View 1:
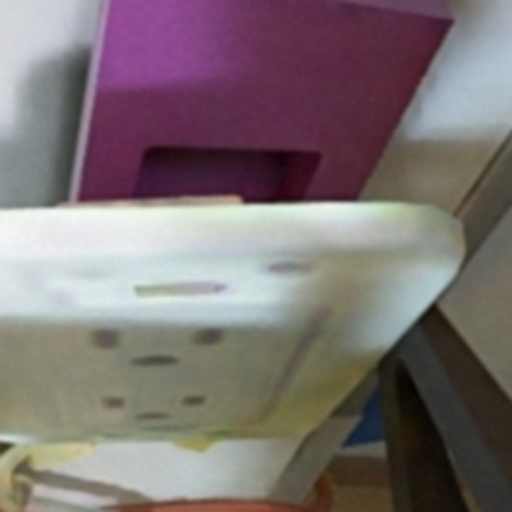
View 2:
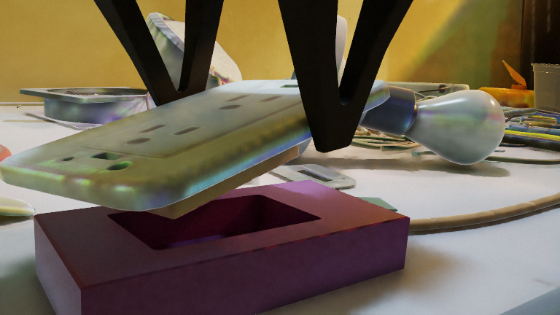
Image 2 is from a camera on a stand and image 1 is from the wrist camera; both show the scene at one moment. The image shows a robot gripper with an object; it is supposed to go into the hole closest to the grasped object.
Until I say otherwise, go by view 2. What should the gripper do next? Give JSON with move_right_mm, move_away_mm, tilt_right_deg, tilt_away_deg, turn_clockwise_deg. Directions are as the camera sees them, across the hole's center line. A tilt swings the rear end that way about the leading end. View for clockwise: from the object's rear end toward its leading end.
{"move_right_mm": 2.2, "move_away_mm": -12.9, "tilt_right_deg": 13, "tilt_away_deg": 6, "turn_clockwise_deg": 11}

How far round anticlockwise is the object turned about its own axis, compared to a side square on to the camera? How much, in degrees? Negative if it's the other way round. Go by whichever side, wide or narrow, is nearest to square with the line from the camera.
35

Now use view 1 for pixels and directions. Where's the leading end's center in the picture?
(148, 267)

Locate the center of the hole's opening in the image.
(199, 250)

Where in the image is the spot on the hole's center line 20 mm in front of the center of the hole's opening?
(206, 325)

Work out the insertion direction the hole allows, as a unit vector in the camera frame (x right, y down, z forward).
[-0.08, -0.72, 0.69]

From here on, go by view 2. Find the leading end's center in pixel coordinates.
(212, 179)

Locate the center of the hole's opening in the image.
(217, 216)

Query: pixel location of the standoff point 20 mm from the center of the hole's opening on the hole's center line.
(219, 160)

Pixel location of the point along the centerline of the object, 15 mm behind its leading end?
(204, 141)

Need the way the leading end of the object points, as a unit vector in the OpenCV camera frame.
[0.15, 0.93, 0.33]

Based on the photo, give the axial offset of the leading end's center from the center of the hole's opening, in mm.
9.6

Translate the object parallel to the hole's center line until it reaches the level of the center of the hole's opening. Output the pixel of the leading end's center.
(211, 205)

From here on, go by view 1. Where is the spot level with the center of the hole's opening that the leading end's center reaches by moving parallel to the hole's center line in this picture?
(147, 232)
